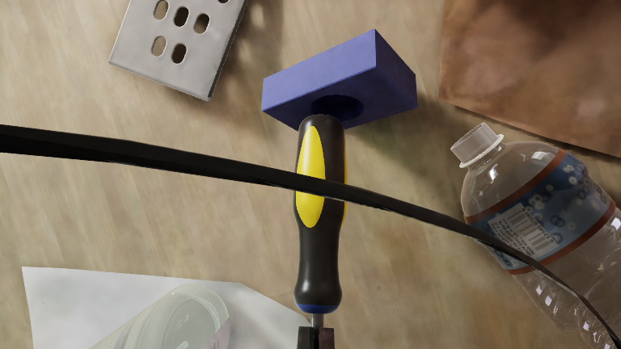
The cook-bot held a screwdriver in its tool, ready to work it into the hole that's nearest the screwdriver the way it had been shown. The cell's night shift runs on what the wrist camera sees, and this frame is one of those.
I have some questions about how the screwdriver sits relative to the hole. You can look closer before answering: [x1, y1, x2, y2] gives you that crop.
[190, 40, 420, 270]
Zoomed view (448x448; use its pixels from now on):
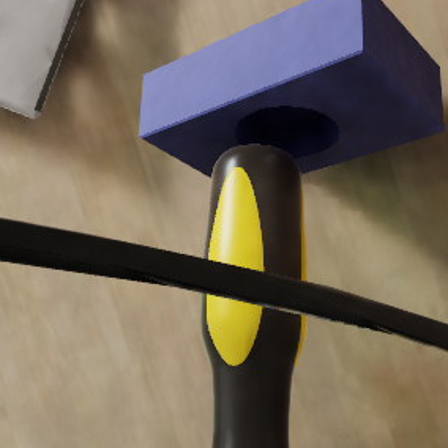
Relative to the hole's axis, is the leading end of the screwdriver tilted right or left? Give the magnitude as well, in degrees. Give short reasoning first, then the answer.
Leading end at (256, 152)
50 mm back along its center line: (252, 333)
If it were straight, that would be at (253, 329)
The difference has a component of 1.2 px left
At about 3.93 px/mm, that's 1.2 / 3.93 = 0.3 mm
Its back end leans asin(0.3 / 50) = 0° that way
Answer: 0 degrees
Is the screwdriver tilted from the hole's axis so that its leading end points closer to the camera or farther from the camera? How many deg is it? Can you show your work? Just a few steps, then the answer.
Leading end at (256, 152)
50 mm back along its center line: (252, 333)
If it were straight, that would be at (253, 329)
The difference has a component of 4.2 px farther from the camera
At about 1.0 px/mm, that's 4.2 / 1.0 = 4.2 mm
Its back end leans asin(4.2 / 50) = 5° that way, so its leading end points closer to the camera
Answer: 5 degrees closer
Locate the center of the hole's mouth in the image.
(286, 133)
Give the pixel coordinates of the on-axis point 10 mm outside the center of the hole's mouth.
(286, 166)
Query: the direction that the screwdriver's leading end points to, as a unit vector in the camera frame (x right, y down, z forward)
[0.03, -0.97, 0.26]
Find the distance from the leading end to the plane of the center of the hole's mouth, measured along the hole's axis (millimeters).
4.7
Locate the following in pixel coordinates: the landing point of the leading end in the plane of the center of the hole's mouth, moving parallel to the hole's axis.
(257, 136)
